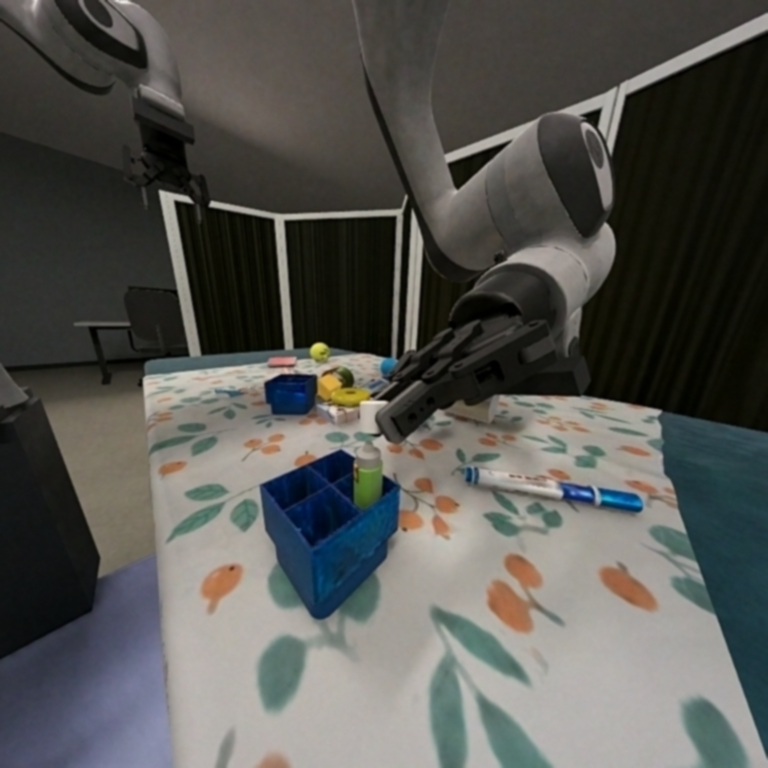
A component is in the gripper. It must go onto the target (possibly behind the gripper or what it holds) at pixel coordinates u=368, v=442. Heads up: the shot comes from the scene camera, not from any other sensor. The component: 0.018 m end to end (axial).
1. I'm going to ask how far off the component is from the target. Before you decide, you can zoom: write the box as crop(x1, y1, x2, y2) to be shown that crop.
crop(320, 390, 420, 490)
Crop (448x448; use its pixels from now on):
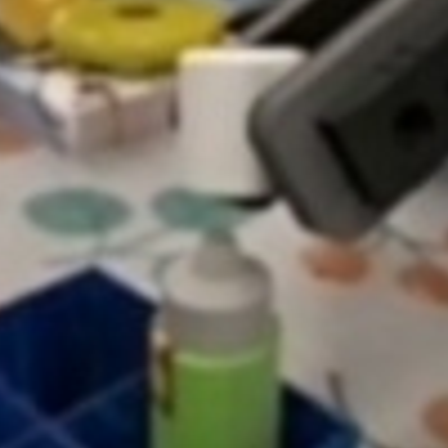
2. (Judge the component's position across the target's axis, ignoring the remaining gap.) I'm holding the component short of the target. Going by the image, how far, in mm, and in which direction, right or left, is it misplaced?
3.2 mm, right
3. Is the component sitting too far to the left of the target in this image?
No
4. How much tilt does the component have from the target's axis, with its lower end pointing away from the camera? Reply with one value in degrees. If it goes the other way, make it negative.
-17.0
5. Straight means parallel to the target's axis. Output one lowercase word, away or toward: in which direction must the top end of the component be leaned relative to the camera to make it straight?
toward
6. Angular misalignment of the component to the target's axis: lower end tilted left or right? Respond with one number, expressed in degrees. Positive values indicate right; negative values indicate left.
0.4
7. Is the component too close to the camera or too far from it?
Too far
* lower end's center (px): (243, 185)
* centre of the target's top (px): (218, 236)
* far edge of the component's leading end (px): (242, 174)
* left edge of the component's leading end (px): (178, 185)
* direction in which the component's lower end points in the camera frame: [-0.01, 1.00, -0.03]
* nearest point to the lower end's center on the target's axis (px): (218, 201)
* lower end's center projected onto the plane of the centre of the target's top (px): (242, 218)
